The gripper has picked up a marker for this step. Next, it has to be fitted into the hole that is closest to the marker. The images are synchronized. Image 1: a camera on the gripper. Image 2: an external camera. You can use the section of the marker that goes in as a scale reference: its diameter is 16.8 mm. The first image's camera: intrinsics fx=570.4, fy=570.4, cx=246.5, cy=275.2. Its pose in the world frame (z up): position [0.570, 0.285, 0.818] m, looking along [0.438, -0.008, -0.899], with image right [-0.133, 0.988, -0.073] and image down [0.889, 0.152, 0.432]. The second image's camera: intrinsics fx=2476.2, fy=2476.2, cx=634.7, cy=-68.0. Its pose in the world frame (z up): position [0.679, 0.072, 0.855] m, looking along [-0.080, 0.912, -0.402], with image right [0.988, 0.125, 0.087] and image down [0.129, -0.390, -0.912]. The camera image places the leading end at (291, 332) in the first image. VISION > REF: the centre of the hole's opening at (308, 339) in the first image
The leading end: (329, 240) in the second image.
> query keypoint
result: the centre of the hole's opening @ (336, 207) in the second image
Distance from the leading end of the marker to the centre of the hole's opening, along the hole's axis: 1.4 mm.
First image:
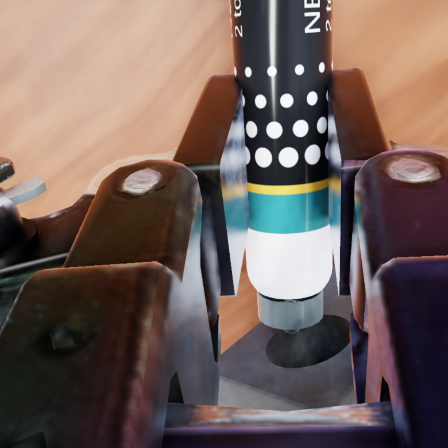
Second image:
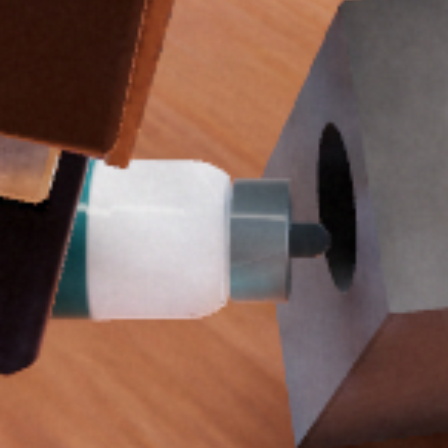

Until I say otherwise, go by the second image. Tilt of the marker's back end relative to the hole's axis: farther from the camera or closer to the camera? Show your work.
If it were straight, the marker would be seen about 78° from end-on
It's seen about 92° from end-on
Its back end leans 92 - 78 = 14° farther from the camera, so its leading end points closer to the camera
Final answer: Farther

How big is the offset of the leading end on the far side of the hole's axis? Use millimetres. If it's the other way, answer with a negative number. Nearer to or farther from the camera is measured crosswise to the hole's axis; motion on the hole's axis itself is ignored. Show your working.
The second image: leading end at (329, 240), hole at (336, 207)
The first image: leading end at (291, 332), hole at (308, 339)
Let g be the gap along the axis, d the offset away from the second image's camera, and s the offset downward in the second image
s ≈ 3.4 mm
In the second image it looks 1.0 mm out along the axis: 0.98 g + 0.21 d = 1.0
In the first image it looks -2.9 mm across the axis (right is positive): 0.92 d - 0.39 s = -2.9
Solving: g = 1.4 mm, d = -1.7 mm
Final answer: -1.7
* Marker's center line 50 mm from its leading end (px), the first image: (282, 74)
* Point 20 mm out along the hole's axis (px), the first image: (278, 252)
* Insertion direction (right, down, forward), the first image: [0.32, 0.86, 0.39]
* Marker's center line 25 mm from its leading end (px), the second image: (90, 239)
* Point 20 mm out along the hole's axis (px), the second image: (148, 225)
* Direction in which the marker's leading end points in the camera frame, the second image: [1.00, 0.01, 0.08]
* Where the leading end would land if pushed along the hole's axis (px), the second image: (342, 239)
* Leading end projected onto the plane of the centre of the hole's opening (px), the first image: (293, 338)

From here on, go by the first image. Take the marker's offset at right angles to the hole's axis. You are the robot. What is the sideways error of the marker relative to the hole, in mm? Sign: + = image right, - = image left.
-2.8 mm

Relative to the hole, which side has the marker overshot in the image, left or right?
Left
